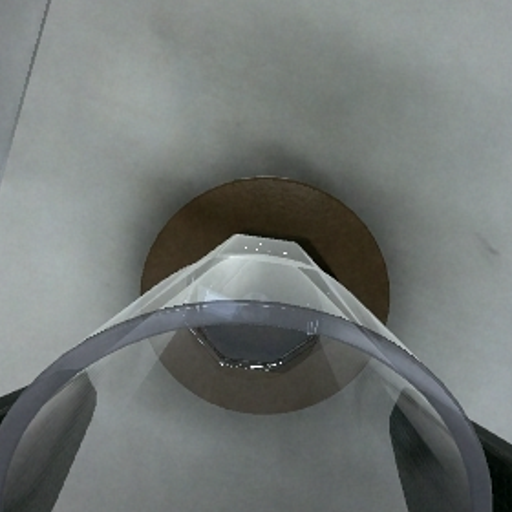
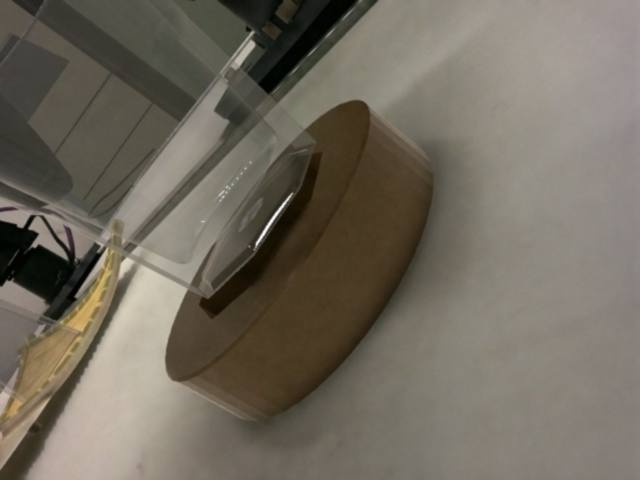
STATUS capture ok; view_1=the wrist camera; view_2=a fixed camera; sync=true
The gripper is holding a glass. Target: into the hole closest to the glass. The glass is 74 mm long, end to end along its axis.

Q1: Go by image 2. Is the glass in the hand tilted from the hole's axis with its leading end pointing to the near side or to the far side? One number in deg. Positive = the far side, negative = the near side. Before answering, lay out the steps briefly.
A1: If it were straight, the glass would be seen about 77° from end-on
It's seen about 79° from end-on
Its tail end leans 79 - 77 = 2° to the far side, so its leading end points to the near side
Answer: -2

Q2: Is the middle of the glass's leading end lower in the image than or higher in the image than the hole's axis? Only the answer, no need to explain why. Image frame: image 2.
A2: higher

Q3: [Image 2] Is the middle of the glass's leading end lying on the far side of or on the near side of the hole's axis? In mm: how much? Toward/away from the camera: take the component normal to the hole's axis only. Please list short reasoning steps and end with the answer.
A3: Image 2: leading end at (255, 217), hole at (258, 231)
Image 1: leading end at (255, 305), hole at (265, 304)
Let g be the gap along the axis, d the offset away from image 2's camera, and s the offset downward in image 2
s ≈ -2.4 mm
In image 2 it looks 2.6 mm out along the axis: 0.97 g + 0.24 d = 2.6
In image 1 it looks 0.5 mm out along the axis: 0.36 g + 0.8 d - 0.49 s = 0.5
Solving: g = 3.3 mm, d = -2.3 mm
Answer: 2.3 mm to the near side

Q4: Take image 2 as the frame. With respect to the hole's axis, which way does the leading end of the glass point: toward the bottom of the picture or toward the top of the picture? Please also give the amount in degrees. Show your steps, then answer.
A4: Leading end at (255, 217)
50 mm back along its center line: (80, 92)
If it were straight, that would be at (77, 94)
The difference has a component of 3.0 px toward the top of the picture
At about 4.38 px/mm, that's 3.0 / 4.38 = 0.7 mm
Its tail end leans asin(0.7 / 50) = 1° that way, so its leading end points toward the bottom of the picture
Answer: 1° down
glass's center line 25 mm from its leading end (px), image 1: (253, 344)
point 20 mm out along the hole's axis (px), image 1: (265, 330)
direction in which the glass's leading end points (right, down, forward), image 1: [-0.02, -0.22, 0.98]
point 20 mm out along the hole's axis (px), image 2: (193, 187)
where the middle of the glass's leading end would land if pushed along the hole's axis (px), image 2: (265, 225)
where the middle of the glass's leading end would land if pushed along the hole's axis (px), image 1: (256, 302)
